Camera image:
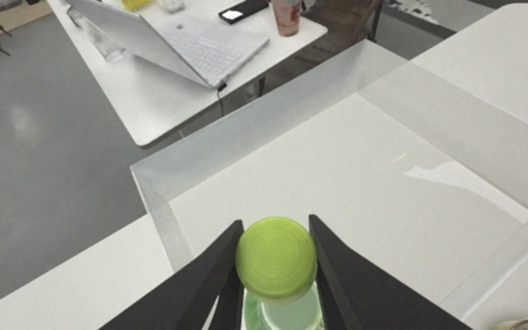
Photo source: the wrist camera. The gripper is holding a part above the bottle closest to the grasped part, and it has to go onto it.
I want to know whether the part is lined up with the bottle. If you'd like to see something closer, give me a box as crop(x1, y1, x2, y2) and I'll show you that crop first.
crop(170, 150, 350, 330)
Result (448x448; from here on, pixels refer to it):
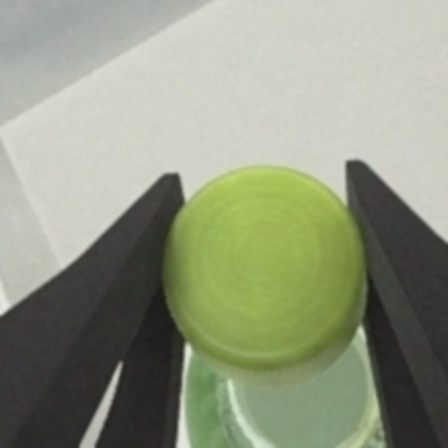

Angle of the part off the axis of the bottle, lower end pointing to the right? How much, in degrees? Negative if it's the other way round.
0

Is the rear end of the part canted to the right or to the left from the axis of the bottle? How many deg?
0°

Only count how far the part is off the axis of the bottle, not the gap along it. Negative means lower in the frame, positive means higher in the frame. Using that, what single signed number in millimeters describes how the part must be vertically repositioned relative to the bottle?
-9.7 mm

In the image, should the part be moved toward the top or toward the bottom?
Bottom

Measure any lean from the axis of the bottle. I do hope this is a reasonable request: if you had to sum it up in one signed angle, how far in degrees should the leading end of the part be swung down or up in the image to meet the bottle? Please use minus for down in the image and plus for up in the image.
+5°
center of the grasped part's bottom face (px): (268, 281)
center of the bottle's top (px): (301, 371)
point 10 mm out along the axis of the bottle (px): (298, 363)
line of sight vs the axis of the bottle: 7°
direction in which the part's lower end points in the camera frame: [0.13, 0.63, 0.76]
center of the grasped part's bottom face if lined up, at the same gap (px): (293, 349)
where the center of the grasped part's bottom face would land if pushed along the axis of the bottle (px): (280, 314)
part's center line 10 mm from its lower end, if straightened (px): (262, 264)
